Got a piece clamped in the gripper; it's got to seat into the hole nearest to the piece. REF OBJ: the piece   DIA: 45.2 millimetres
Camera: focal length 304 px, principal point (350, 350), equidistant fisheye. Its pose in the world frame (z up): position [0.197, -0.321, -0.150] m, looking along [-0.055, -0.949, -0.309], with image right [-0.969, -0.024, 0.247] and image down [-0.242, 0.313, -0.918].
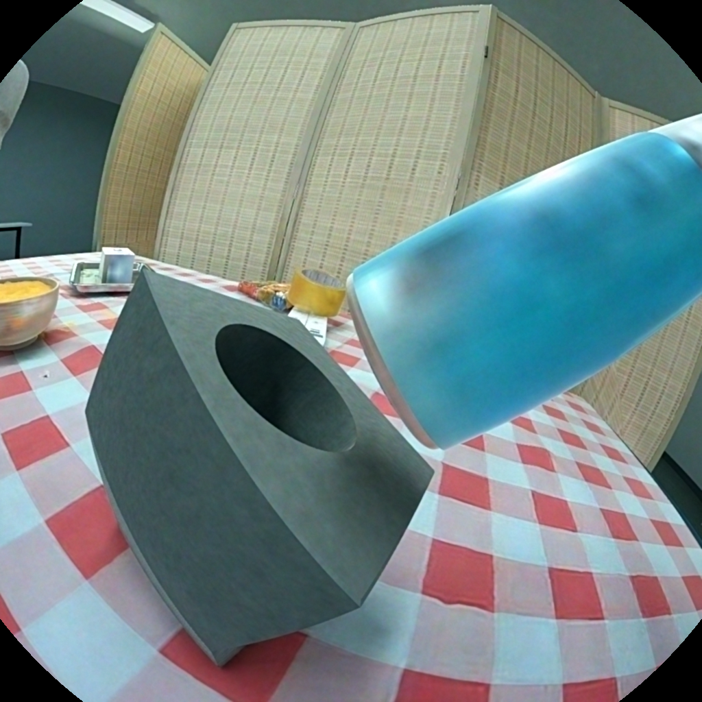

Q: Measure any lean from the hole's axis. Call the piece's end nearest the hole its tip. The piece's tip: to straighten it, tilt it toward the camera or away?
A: Toward, by 6°.
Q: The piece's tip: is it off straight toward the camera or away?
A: Away, by 6°.
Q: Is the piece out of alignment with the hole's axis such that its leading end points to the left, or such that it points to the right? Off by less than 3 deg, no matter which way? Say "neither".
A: Left
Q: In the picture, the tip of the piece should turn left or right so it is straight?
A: right
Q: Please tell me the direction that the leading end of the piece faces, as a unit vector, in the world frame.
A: [0.69, -0.13, -0.71]
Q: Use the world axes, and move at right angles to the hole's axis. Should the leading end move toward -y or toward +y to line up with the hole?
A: -y
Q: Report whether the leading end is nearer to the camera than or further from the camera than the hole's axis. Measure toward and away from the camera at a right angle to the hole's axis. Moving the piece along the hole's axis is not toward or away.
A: Nearer
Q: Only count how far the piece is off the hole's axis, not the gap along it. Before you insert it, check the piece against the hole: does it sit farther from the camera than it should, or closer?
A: Closer
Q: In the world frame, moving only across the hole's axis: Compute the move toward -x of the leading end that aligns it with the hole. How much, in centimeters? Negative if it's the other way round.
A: -1.21
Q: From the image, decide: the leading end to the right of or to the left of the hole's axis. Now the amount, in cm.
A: Right, 1.48 cm
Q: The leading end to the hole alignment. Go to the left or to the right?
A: Left
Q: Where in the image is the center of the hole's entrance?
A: (291, 381)
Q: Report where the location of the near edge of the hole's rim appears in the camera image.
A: (251, 409)
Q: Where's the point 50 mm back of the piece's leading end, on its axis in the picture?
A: (576, 265)
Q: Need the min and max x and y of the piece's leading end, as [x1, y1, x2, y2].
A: [340, 280, 431, 451]
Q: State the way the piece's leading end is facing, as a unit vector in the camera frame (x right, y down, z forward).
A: [-0.84, 0.44, 0.30]
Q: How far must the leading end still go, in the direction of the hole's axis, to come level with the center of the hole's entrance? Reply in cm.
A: 2.23 cm
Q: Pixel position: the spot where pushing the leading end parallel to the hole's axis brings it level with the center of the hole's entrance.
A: (328, 426)
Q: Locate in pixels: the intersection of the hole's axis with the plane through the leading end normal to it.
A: (347, 318)
